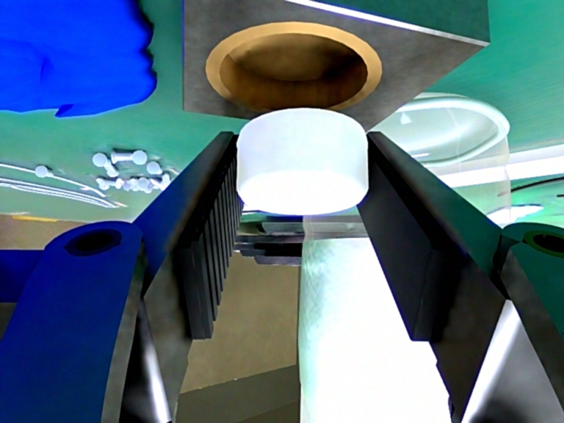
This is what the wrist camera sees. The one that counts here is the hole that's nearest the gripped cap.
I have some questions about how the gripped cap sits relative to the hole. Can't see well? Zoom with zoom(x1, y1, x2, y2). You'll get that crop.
zoom(150, 10, 430, 290)
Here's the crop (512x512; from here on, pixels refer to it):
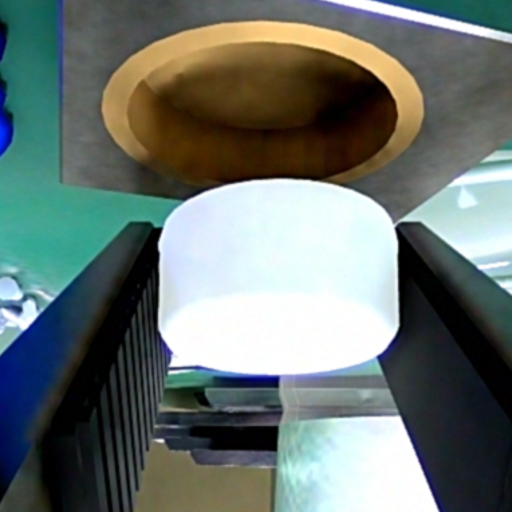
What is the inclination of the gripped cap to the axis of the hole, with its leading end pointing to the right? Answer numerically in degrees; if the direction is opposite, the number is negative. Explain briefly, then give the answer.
Leading end at (276, 240)
10 mm back along its center line: (277, 301)
If it were straight, that would be at (275, 303)
The difference has a component of 1.5 px to the right
At about 6.64 px/mm, that's 1.5 / 6.64 = 0.2 mm
Its tail end leans asin(0.2 / 10) = 1° that way, so its leading end points to the left
Final answer: -1
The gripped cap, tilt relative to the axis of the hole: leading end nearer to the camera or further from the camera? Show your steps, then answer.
If it were straight, the gripped cap would be seen about 70° from end-on
It's seen about 64° from end-on
Its tail end leans 70 - 64 = 6° nearer to the camera, so its leading end points further from the camera
Final answer: further
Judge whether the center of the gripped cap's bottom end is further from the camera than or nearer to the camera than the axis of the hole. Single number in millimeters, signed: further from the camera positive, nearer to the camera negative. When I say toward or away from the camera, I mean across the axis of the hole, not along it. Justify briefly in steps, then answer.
Leading end at (276, 240), hole at (261, 128)
Gap along the axis ≈ 11.8 mm
Pushed straight in, it lands at (278, 168)
Its miss has a component of 39.5 px further from the camera
Scale that way ≈ 3.32 px/mm
Offset = 39.5 / 3.32 = 11.9 mm
Final answer: 11.9
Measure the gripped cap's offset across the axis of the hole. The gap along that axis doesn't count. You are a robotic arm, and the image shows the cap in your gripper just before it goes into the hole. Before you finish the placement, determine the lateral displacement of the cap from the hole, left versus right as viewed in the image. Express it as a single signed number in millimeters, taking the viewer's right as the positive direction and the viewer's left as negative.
+2.6 mm
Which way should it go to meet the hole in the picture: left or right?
Left
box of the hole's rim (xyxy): [126, 41, 396, 186]
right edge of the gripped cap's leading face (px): (393, 239)
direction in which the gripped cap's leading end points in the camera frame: [0.01, -0.97, 0.26]
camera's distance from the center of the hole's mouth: 9.5 cm
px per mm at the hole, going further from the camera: 3.8
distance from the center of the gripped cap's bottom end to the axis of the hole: 12.2 mm
